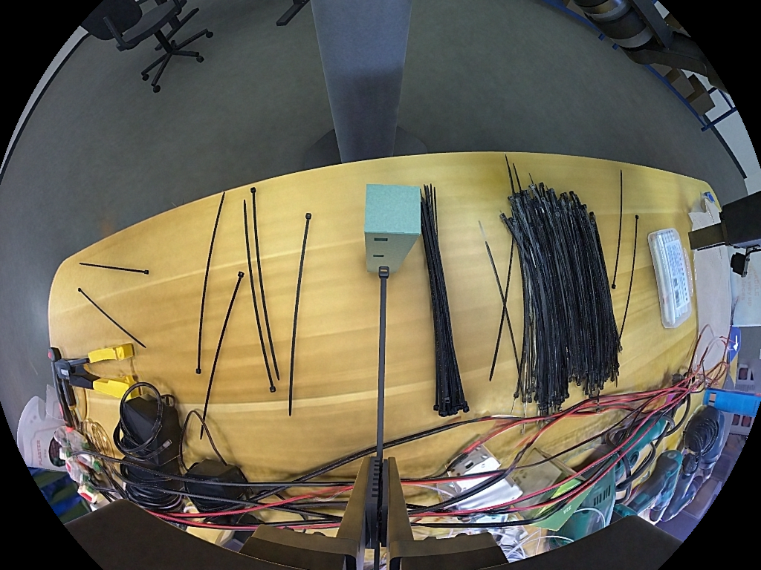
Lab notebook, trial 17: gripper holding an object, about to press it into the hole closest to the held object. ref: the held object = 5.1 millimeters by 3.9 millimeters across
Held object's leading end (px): (383, 267)
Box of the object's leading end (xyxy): [378, 265, 389, 269]
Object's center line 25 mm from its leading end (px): (382, 317)
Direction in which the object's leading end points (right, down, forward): [0.02, -0.95, 0.32]
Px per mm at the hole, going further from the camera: 0.5
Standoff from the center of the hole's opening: 15.3 mm
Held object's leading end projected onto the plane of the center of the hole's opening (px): (384, 237)
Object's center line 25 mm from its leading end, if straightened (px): (382, 318)
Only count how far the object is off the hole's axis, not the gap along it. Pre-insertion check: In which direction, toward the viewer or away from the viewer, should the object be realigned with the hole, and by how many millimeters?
Away from the viewer, 3.6 mm
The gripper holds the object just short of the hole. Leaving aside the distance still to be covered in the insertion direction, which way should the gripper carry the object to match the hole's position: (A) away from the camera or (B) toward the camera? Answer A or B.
A
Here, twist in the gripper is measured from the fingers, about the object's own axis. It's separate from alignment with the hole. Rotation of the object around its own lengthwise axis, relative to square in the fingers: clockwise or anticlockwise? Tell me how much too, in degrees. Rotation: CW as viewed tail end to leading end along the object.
Unclear from this view: probably between 19° clockwise and 27° anticlockwise. I'd look again from closer, or from another side.
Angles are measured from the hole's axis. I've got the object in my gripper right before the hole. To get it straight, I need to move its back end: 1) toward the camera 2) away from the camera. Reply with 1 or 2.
2
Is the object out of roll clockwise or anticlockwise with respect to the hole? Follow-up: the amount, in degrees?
Hard to tell from this view: somewhere between 15° clockwise and 30° anticlockwise. A closer look or another angle would help.
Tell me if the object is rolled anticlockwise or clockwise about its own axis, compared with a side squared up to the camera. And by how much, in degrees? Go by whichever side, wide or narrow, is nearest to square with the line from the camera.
Can't tell exactly from this view: somewhere between 19° clockwise and 26° anticlockwise. I'd look again from closer, or from another side.
